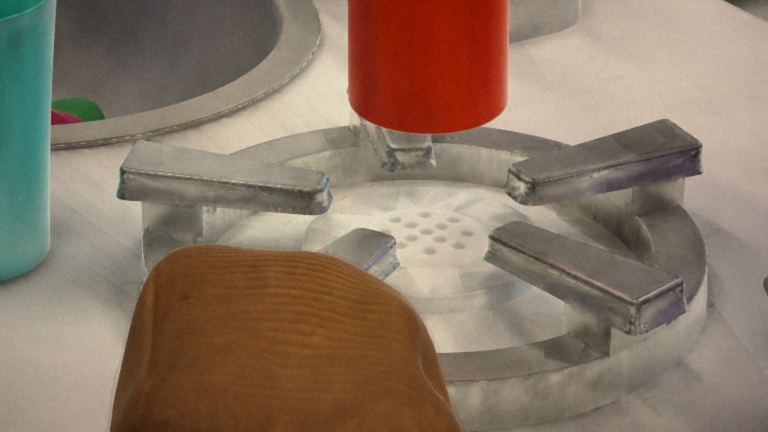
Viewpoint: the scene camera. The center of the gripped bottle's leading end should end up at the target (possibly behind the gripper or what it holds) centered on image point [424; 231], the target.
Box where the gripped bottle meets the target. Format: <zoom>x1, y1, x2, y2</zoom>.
<zoom>270, 0, 660, 390</zoom>
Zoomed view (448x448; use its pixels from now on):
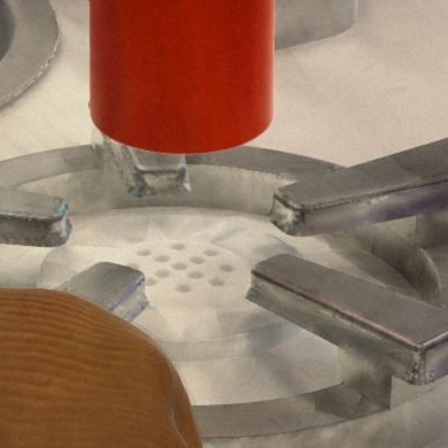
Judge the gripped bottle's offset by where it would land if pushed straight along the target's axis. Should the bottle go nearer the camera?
No
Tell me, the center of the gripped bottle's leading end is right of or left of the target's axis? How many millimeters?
0 mm
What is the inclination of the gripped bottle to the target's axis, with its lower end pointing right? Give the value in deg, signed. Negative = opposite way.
1.1
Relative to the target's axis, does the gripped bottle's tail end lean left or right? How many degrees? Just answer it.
left, 1.1 deg
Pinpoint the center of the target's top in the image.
(176, 265)
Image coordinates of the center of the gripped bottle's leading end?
(181, 117)
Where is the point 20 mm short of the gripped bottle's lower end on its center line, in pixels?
(182, 22)
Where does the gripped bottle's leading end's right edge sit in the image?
(274, 118)
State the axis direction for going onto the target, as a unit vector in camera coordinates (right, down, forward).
[-0.02, 0.89, 0.45]
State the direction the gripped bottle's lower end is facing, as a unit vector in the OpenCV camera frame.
[0.00, 0.89, 0.46]
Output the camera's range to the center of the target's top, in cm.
55.1 cm
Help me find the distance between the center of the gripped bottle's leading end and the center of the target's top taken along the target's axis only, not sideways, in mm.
36 mm
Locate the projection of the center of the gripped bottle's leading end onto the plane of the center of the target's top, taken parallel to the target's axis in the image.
(177, 281)
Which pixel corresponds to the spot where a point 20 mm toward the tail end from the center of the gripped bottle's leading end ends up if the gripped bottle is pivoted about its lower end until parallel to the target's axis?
(184, 21)
